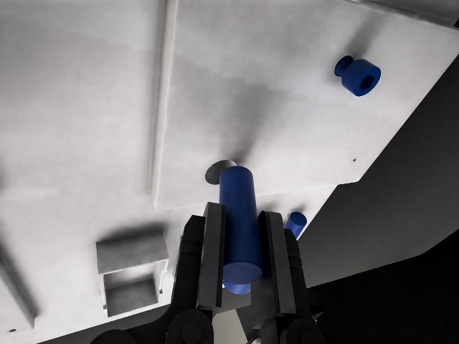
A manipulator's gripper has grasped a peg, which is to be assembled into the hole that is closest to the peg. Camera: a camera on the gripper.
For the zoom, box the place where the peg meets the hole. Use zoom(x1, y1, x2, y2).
zoom(150, 100, 330, 280)
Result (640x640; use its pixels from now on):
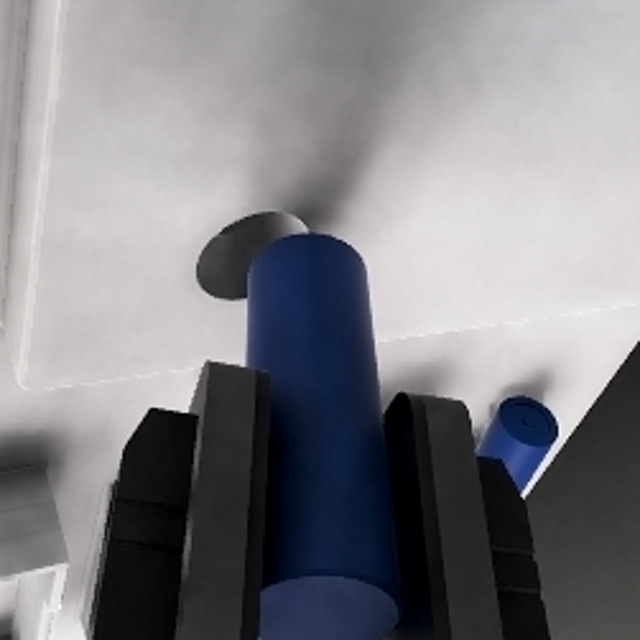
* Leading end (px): (307, 276)
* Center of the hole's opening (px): (254, 258)
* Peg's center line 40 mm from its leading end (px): (317, 535)
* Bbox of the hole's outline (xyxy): [196, 212, 309, 299]
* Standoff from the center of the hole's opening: 8.0 mm
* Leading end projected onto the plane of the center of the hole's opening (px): (285, 236)
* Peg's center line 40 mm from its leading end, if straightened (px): (450, 533)
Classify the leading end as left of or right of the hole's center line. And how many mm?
Right, 5.3 mm
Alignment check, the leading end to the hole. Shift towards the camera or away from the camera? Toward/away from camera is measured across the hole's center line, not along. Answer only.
Away
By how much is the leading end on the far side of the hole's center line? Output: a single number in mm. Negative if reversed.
-0.9
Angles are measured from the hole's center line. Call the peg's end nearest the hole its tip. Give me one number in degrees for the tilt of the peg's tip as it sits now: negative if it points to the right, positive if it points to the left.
-18°
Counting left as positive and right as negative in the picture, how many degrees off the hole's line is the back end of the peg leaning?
18°
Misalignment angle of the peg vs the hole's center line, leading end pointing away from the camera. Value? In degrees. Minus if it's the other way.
14
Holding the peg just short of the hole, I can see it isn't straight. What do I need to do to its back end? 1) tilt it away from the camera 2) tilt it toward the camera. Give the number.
1
